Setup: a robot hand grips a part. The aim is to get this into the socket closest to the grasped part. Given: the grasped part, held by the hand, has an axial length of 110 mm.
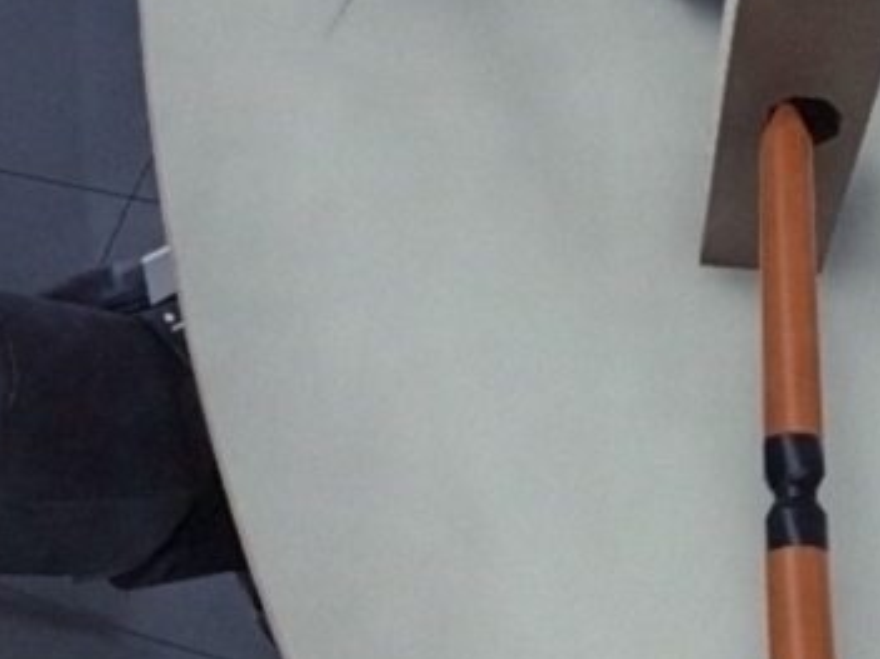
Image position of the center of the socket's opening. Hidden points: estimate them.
(804, 122)

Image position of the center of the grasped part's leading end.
(785, 109)

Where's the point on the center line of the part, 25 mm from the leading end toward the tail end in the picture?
(788, 264)

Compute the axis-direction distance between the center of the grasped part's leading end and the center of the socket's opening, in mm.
3

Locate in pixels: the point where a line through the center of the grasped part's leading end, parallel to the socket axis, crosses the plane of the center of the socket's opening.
(785, 95)

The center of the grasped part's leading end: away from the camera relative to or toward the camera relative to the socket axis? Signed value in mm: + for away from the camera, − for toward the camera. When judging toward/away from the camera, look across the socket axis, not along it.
-6

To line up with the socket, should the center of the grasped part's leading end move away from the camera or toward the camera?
away

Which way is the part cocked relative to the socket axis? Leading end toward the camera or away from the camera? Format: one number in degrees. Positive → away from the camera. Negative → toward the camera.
-1
